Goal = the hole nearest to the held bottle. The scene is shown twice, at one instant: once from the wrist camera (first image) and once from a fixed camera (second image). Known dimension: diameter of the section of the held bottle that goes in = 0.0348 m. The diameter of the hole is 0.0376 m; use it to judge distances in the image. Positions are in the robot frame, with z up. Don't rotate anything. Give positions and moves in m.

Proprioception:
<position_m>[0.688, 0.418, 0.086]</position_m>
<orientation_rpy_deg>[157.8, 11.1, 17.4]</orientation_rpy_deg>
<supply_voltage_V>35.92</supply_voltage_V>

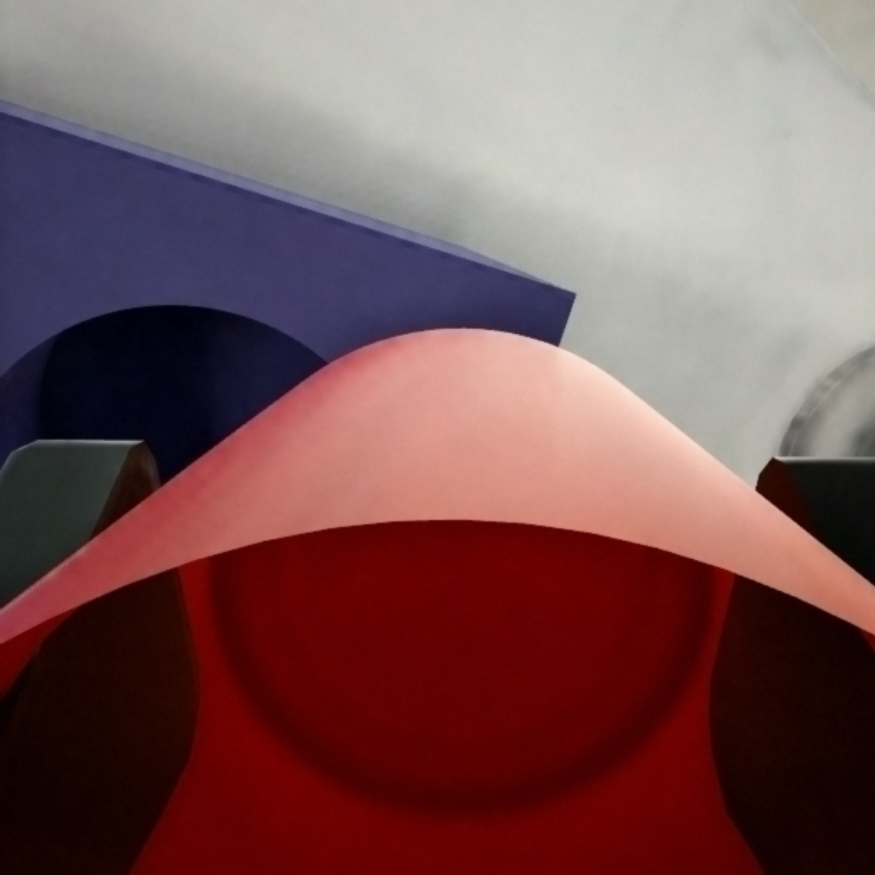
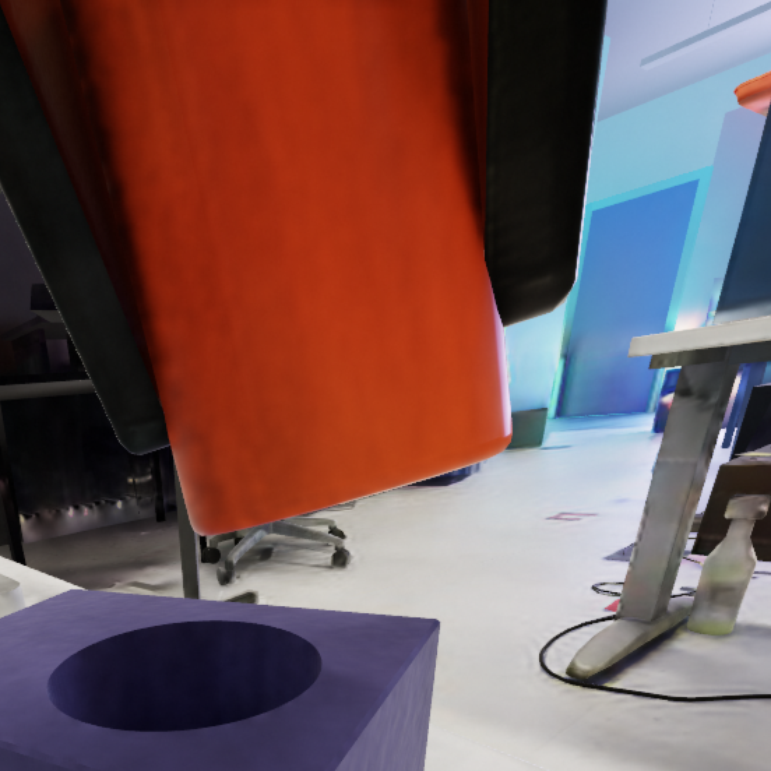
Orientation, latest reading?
[157.8, 11.1, 17.4]
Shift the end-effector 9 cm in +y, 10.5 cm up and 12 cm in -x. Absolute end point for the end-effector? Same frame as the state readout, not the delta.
[0.568, 0.508, 0.191]
